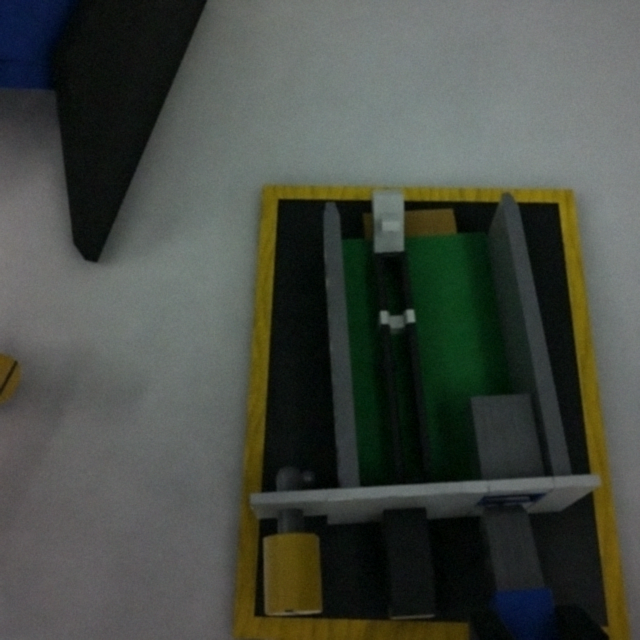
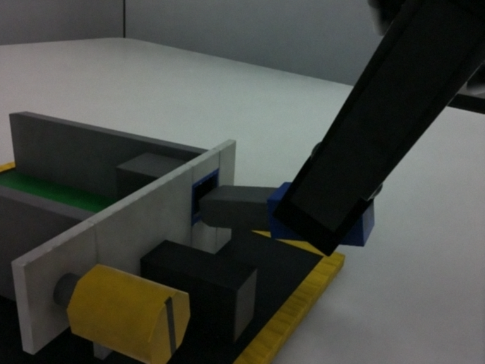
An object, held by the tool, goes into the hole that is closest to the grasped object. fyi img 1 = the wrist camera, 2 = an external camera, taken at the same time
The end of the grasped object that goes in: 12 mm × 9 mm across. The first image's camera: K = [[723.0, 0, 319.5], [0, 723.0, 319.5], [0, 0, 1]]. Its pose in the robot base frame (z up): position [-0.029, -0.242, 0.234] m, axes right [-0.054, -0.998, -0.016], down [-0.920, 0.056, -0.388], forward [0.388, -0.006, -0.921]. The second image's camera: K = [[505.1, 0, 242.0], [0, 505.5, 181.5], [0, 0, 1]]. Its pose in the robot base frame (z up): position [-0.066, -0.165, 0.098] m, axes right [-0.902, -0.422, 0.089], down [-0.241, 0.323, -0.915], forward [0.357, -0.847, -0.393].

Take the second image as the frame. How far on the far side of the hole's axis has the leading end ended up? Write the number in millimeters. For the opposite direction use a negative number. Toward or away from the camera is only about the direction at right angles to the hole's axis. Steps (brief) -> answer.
The second image: leading end at (207, 204), hole at (205, 196)
The first image: leading end at (500, 509), hole at (510, 499)
Let g be the gap along the axis, d the offset away from the second image's camera, and s the offset downward in the second image
s ≈ 2.3 mm
In the second image it looks 1.2 mm out along the axis: 0.9 g + 0.43 d = 1.2
In the first image it looks -3.1 mm across the axis (right is positive): 0.75 d - 0.66 s = -3.1
Solving: g = 2.3 mm, d = -2.1 mm
Answer: -2.1
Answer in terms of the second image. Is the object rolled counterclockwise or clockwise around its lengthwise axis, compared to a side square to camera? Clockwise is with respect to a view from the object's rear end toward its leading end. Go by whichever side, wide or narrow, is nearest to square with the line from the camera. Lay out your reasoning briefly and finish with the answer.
Across its leading end, its midline runs from (205, 192) to (209, 216)
Square to the camera, that would run from (208, 191) to (206, 218)
So it's rolled about 24° counterclockwise
Answer: counterclockwise
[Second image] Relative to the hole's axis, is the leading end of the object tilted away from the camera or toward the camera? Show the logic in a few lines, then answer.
Leading end at (207, 204)
30 mm back along its center line: (300, 210)
If it were straight, that would be at (300, 228)
The difference has a component of 2.3 px toward the camera
At about 0.89 px/mm, that's 2.3 / 0.89 = 2.6 mm
Its rear end leans asin(2.6 / 30) = 5° that way, so its leading end points away from the camera
Answer: away
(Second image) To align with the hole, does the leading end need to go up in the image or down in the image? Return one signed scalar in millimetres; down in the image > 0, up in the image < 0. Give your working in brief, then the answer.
Leading end at (207, 204), hole at (205, 196)
Gap along the axis ≈ 2.4 mm
Pushed straight in, it lands at (201, 203)
Its miss has a component of 7.4 px down in the image
Scale that way ≈ 3.23 px/mm
Offset = 7.4 / 3.23 = 2.3 mm
Answer: -2.3
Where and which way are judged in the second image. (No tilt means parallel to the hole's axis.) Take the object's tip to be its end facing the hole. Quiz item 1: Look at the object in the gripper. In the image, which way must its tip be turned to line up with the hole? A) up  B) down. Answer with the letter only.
A
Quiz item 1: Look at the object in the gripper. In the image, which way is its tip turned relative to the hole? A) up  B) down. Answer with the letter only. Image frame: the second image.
B
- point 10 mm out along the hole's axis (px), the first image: (517, 536)
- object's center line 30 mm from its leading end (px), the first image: (523, 624)
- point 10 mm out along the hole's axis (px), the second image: (234, 203)
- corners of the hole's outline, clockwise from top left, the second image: (195, 188), (216, 174), (215, 204), (194, 220)
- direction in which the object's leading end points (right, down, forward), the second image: [-0.90, -0.04, 0.43]
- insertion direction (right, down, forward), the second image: [-0.90, -0.21, 0.37]
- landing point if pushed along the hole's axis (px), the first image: (499, 500)
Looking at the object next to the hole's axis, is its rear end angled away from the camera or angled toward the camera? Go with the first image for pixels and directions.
toward
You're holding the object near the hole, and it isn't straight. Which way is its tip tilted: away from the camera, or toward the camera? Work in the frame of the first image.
away
